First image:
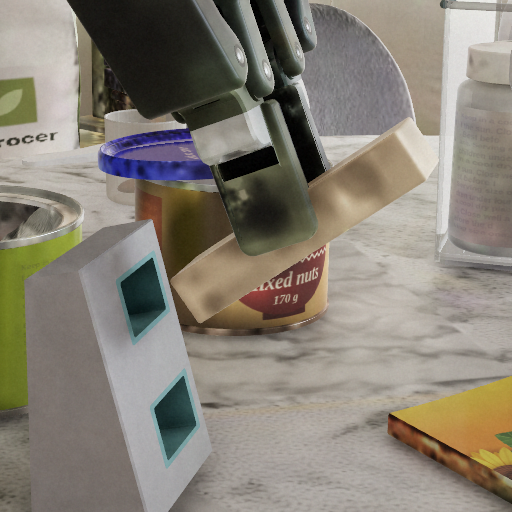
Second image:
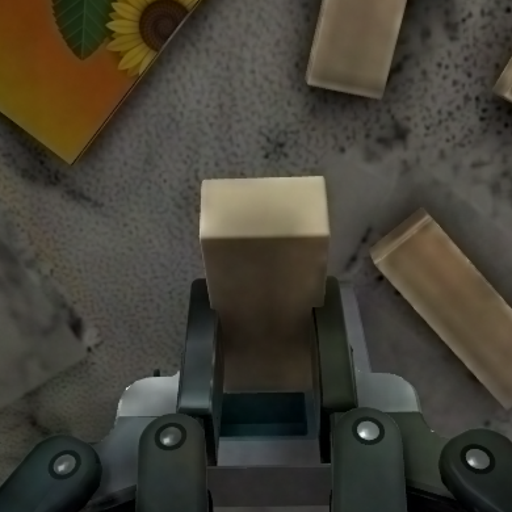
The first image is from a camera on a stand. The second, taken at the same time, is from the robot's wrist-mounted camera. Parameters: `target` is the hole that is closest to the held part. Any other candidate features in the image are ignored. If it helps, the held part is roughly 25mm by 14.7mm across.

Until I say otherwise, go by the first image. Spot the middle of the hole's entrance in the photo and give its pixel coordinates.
[144, 296]

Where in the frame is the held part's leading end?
[197, 289]

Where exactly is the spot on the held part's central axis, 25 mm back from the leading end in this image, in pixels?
[266, 244]

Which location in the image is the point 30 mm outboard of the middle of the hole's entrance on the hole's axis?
[240, 280]

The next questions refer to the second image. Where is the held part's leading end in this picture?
[269, 367]

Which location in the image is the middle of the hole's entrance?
[260, 413]

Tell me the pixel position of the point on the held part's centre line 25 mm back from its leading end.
[267, 325]

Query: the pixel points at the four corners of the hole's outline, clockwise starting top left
[215, 393], [304, 391], [308, 435], [212, 437]

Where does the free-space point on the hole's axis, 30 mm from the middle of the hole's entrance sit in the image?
[257, 334]

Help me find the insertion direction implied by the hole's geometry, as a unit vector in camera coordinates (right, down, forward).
[0.04, 0.87, 0.49]

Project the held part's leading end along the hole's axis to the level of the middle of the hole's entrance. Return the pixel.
[270, 413]

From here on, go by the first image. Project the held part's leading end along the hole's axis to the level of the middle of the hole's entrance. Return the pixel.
[140, 299]

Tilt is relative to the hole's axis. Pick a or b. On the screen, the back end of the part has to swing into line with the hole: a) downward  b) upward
a

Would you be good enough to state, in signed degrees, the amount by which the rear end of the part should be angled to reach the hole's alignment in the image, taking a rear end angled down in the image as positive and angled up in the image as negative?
+21°

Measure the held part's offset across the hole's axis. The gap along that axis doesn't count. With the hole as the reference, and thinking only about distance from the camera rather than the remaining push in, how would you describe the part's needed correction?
Further from the camera

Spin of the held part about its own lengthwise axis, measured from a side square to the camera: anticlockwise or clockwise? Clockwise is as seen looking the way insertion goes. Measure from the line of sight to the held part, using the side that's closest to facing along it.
Anticlockwise

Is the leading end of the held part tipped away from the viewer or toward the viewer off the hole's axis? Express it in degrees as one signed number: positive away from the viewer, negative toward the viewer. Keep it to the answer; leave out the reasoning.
5

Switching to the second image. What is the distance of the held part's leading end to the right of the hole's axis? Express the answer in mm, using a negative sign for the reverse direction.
3.0

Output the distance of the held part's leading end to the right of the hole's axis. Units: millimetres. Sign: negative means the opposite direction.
3.0
